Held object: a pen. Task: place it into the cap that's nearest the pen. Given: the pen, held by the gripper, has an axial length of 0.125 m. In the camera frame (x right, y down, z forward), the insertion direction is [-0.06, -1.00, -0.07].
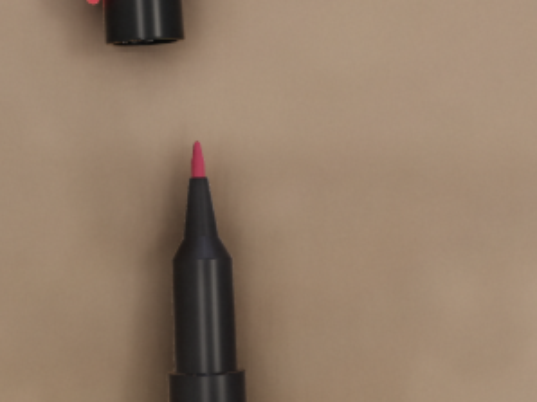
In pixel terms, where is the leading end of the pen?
(196, 140)
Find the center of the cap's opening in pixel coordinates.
(145, 42)
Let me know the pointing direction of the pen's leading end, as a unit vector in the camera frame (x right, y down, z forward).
[-0.04, -1.00, 0.03]
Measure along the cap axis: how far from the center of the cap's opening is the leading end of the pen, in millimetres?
14 mm
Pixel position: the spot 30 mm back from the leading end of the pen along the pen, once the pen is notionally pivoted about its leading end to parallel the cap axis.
(209, 355)
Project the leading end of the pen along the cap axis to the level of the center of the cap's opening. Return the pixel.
(191, 41)
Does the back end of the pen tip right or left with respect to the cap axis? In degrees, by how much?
left, 1 degree
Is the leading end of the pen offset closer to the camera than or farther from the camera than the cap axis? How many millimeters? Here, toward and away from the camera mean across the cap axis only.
Hard to tell from this view: probably between 6 mm closer and 8 mm farther. A closer look or another angle would help.
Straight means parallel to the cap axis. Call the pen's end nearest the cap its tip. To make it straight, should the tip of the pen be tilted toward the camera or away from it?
The tip should be tilted 6° toward the camera.
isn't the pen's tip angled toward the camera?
no
